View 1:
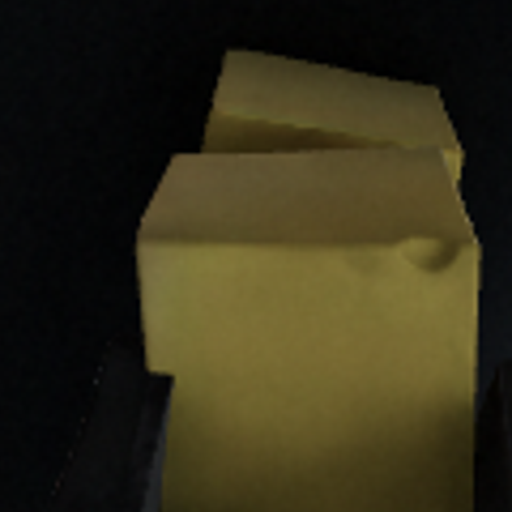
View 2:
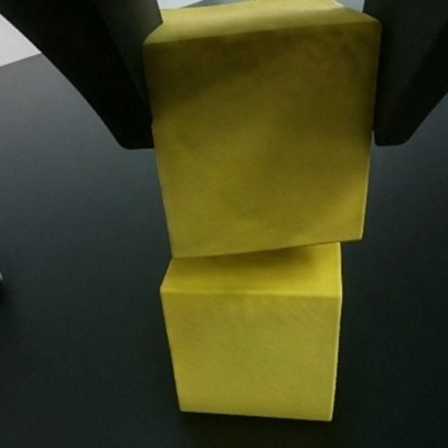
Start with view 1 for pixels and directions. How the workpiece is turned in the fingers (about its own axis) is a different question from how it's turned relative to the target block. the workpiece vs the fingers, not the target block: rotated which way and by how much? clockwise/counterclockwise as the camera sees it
counterclockwise, 7°
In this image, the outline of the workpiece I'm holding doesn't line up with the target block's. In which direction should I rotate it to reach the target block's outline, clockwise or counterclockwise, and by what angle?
Clockwise, 14°.
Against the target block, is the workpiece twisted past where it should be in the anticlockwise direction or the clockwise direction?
anticlockwise
